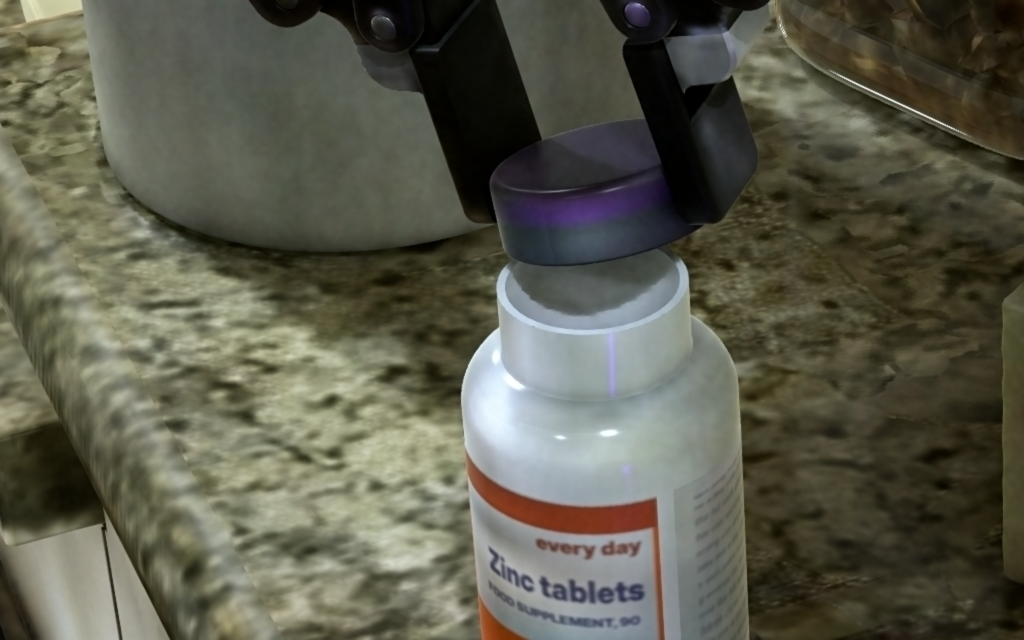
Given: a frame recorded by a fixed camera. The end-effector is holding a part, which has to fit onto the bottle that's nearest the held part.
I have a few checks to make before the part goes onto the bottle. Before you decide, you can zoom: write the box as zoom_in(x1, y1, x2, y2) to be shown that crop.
zoom_in(340, 20, 820, 500)
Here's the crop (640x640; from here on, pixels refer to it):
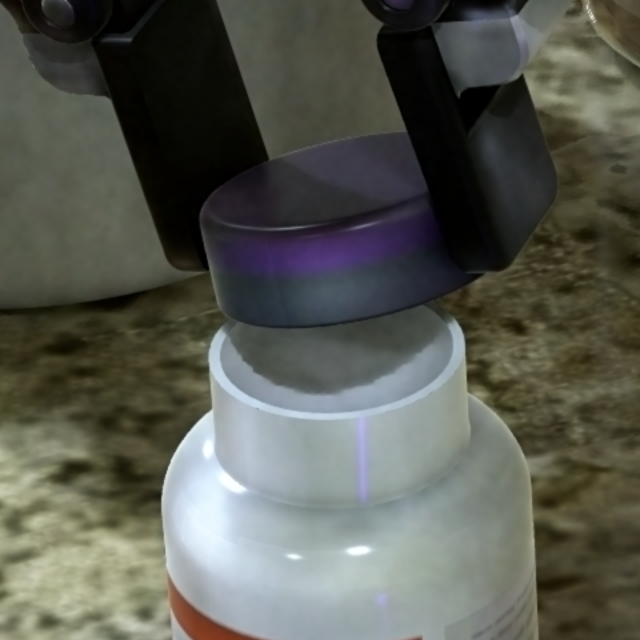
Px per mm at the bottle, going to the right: 7.6
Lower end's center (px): (363, 275)
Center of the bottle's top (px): (336, 349)
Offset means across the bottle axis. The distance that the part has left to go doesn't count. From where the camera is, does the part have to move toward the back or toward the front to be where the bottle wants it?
front
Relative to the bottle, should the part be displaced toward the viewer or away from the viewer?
Toward the viewer
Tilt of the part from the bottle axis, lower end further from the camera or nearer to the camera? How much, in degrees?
Nearer, 13 deg
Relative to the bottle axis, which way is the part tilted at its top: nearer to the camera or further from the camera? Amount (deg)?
Further, 13 deg
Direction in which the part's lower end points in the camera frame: [0.21, 0.92, 0.32]
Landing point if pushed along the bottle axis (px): (365, 312)
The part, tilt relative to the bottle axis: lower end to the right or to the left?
Right
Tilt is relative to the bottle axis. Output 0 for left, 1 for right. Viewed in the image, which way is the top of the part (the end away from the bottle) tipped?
0
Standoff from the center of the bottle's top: 6 mm
